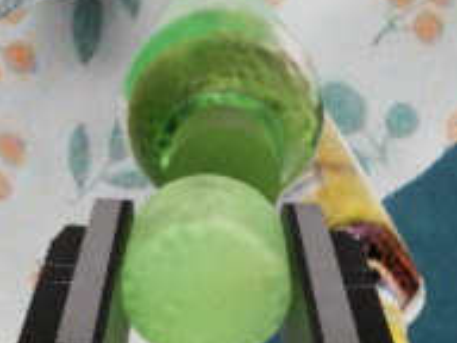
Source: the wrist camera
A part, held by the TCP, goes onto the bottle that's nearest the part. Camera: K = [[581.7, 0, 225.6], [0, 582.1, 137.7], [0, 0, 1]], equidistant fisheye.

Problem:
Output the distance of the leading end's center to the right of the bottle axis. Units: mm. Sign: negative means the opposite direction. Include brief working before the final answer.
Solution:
Leading end at (207, 245), bottle at (223, 182)
Gap along the axis ≈ 23.4 mm
Pushed straight on, it lands at (209, 193)
Its miss has a component of 14.4 px to the left
Scale that way ≈ 4.44 px/mm
Offset = 14.4 / 4.44 = 3.2 mm
=> -3.2
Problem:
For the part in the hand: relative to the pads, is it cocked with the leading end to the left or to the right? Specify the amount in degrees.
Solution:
Right, 2 degrees
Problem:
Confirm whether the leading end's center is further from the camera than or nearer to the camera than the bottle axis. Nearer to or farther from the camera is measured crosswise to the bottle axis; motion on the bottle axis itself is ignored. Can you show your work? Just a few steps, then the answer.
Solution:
Leading end at (207, 245), bottle at (223, 182)
Gap along the axis ≈ 23.4 mm
Pushed straight on, it lands at (209, 193)
Its miss has a component of 10.7 px further from the camera
Scale that way ≈ 4.04 px/mm
Offset = 10.7 / 4.04 = 2.6 mm
=> Further
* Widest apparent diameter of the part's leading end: 153 px
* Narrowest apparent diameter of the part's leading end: 132 px
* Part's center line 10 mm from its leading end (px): (206, 273)
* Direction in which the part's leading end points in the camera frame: [0.00, -0.33, 0.95]
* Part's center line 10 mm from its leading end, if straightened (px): (206, 273)
